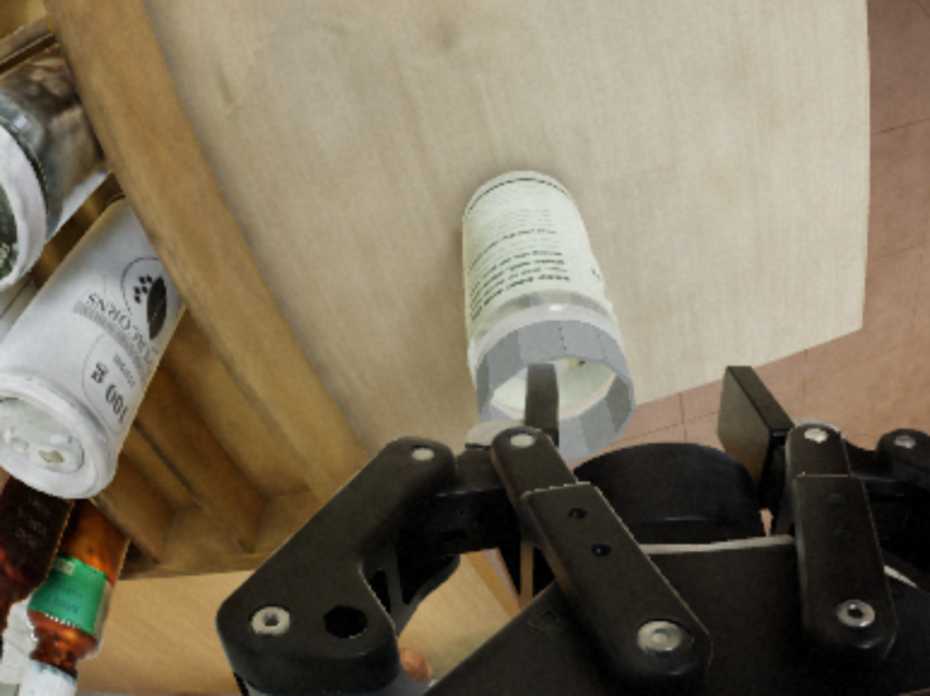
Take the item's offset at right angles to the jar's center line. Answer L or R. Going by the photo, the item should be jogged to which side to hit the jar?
L
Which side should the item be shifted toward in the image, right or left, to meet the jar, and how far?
Left, 15.3 mm
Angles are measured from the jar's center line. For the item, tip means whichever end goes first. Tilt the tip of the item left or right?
Left
